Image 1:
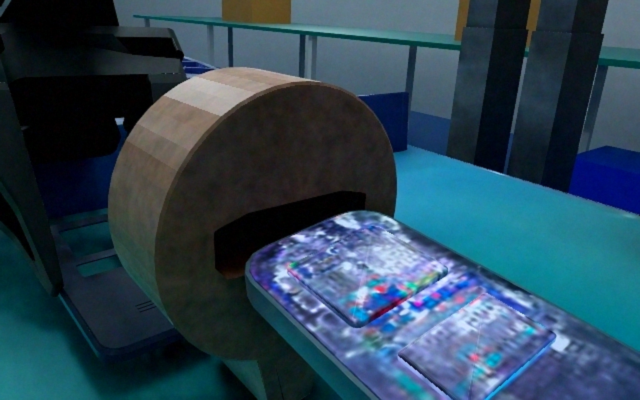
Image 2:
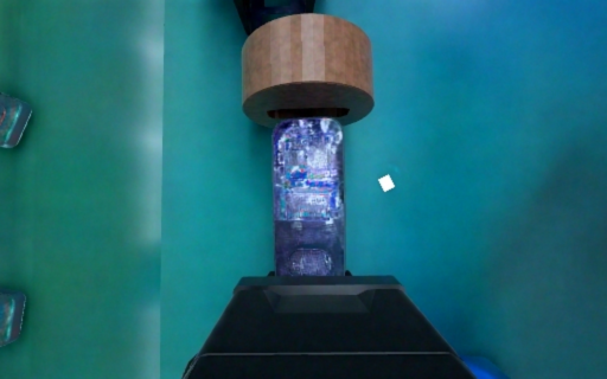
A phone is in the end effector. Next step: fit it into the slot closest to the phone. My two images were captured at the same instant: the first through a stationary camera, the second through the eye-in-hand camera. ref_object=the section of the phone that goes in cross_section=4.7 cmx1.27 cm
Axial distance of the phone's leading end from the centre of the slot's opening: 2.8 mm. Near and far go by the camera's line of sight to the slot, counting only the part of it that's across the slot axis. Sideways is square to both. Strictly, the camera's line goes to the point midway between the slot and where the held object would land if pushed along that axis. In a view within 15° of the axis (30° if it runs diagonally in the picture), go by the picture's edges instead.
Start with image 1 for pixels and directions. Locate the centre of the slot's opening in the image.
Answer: (297, 230)
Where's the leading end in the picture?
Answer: (303, 241)
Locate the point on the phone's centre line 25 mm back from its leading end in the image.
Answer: (363, 285)
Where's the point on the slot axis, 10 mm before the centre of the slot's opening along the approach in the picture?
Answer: (320, 243)
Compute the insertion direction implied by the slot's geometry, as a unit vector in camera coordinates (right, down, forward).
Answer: [-0.63, -0.30, 0.72]
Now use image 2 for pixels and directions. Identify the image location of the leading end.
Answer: (307, 119)
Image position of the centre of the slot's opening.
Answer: (308, 113)
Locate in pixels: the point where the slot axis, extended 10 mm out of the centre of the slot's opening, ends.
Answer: (308, 128)
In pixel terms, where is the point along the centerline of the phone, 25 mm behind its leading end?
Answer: (308, 157)
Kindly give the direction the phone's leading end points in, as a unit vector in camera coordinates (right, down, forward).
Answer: [-0.02, -1.00, -0.03]
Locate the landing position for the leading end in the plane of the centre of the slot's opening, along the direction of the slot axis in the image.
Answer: (307, 114)
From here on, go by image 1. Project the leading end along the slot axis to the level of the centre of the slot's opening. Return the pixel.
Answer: (296, 238)
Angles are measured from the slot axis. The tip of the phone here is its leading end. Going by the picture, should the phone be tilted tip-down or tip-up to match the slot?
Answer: tip-down
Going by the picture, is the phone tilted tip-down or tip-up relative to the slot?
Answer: tip-up
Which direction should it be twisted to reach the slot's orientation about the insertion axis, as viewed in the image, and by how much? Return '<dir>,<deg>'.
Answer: clockwise,8
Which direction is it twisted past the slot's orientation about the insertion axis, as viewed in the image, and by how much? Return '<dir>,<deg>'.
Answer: counterclockwise,8
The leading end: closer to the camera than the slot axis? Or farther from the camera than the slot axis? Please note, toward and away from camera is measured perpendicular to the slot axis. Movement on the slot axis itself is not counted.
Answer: Farther
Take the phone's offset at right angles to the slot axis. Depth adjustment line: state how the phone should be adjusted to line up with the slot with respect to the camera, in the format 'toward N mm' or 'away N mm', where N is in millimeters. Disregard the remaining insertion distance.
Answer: toward 1 mm
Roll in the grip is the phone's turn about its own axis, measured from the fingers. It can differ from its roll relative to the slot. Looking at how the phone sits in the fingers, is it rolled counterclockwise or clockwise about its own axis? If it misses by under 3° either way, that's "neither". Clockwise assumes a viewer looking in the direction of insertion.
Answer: Counterclockwise
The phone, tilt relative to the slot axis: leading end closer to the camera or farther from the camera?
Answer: Closer
